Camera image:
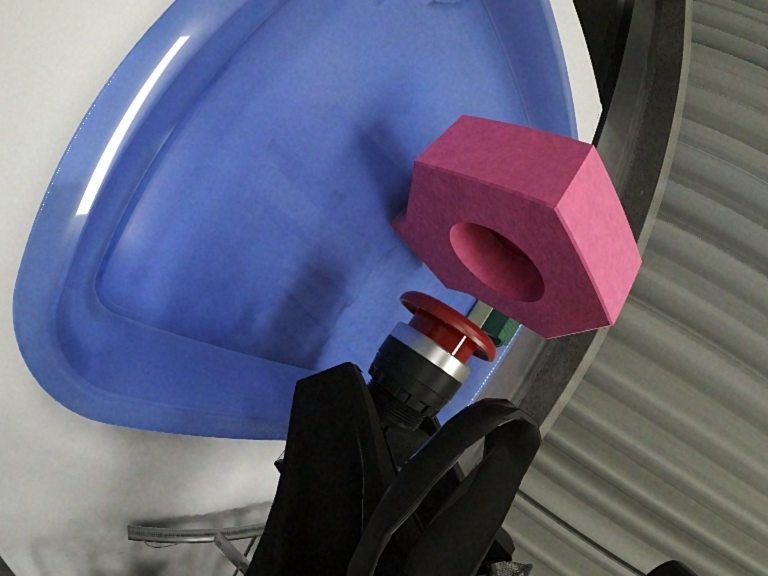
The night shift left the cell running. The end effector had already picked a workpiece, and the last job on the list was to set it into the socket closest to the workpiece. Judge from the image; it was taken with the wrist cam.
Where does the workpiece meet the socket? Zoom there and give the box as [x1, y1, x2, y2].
[320, 160, 640, 480]
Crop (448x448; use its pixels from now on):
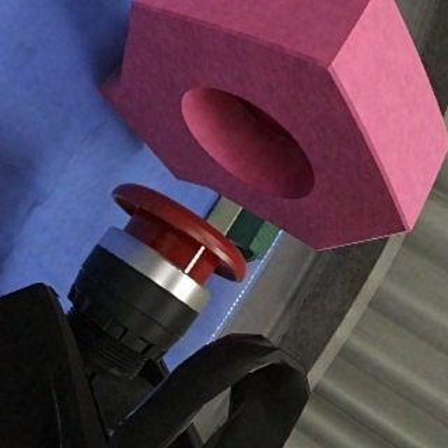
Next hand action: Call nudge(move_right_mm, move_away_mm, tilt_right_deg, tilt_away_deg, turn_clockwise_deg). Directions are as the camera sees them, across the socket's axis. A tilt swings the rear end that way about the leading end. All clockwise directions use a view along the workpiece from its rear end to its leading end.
nudge(0.2, 0.0, -4, -4, 0)
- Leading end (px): (190, 218)
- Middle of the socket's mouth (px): (245, 146)
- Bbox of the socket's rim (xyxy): [181, 87, 314, 199]
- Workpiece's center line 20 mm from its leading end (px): (141, 288)
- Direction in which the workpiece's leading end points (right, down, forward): [0.58, -0.81, 0.12]
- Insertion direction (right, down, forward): [0.65, -0.74, 0.18]
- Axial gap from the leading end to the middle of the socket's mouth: 23 mm
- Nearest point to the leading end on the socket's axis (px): (190, 218)
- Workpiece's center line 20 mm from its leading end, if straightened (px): (136, 284)
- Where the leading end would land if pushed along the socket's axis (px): (244, 146)
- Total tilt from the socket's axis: 6°
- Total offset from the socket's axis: 0 mm
